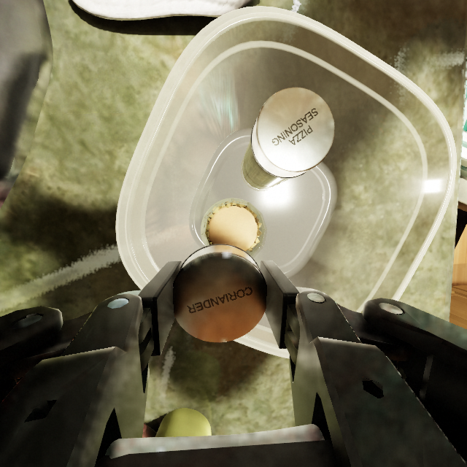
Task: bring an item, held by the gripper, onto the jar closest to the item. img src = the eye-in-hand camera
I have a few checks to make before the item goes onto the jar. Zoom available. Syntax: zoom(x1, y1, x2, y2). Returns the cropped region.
zoom(70, 160, 340, 430)
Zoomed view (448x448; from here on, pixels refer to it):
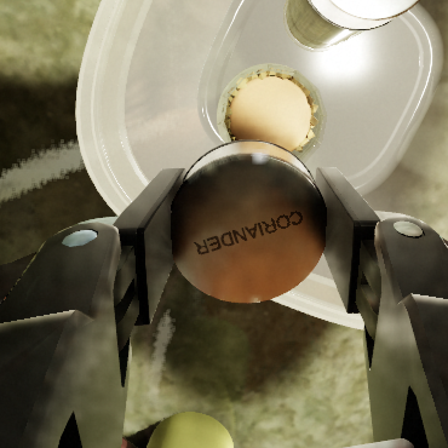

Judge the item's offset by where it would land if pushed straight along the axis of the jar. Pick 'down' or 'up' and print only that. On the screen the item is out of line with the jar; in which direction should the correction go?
up

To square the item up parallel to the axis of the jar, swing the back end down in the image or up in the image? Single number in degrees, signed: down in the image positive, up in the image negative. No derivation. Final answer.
-3

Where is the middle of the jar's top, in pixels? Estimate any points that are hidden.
[272, 120]

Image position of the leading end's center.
[249, 208]

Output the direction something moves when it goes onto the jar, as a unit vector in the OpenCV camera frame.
[-0.07, -0.10, 0.99]

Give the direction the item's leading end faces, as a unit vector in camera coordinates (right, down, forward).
[-0.07, -0.15, 0.99]

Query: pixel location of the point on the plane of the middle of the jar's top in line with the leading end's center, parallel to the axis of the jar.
[249, 197]
